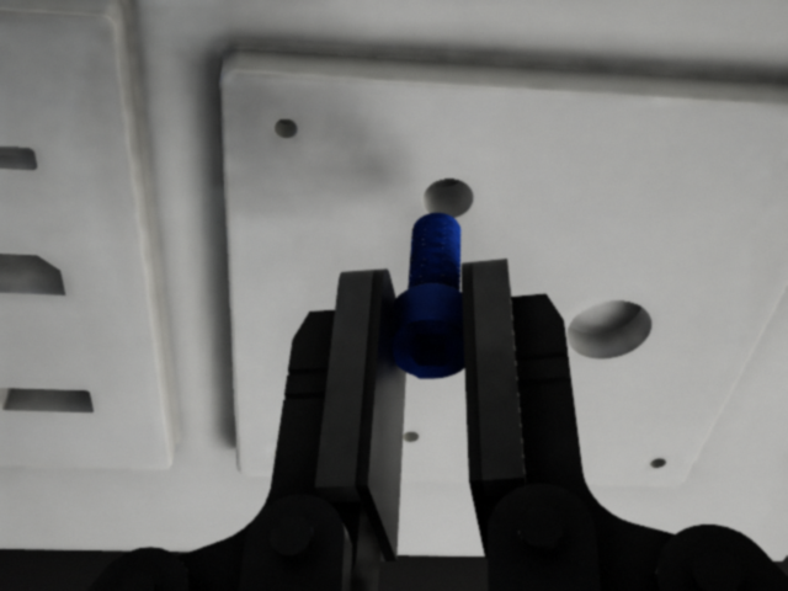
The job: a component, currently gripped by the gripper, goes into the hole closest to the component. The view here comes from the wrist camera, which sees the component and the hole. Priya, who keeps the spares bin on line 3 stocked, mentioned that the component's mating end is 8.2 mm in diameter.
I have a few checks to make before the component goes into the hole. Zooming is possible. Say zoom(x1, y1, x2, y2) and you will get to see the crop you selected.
zoom(250, 110, 550, 410)
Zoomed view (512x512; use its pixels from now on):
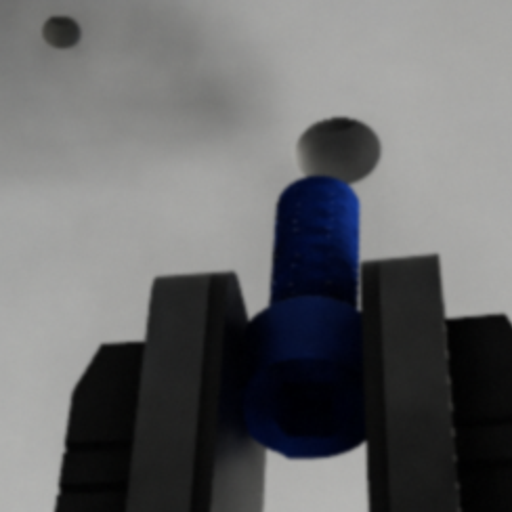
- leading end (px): (317, 206)
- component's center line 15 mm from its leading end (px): (313, 308)
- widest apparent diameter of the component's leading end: 84 px
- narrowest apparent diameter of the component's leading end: 65 px
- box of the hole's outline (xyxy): [295, 119, 379, 185]
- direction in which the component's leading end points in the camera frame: [0.06, -0.67, 0.74]
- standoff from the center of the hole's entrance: 10.7 mm
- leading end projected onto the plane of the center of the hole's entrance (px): (311, 140)

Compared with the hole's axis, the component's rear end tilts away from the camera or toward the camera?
toward

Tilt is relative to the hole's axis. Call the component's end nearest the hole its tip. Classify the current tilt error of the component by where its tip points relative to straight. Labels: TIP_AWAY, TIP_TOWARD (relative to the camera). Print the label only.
TIP_AWAY

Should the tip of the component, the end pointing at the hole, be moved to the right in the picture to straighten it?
No

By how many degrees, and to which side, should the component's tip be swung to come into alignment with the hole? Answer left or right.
5 degrees, left

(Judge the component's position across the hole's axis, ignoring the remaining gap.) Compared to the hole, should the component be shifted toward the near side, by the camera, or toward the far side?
Toward the far side, 2.1 mm.
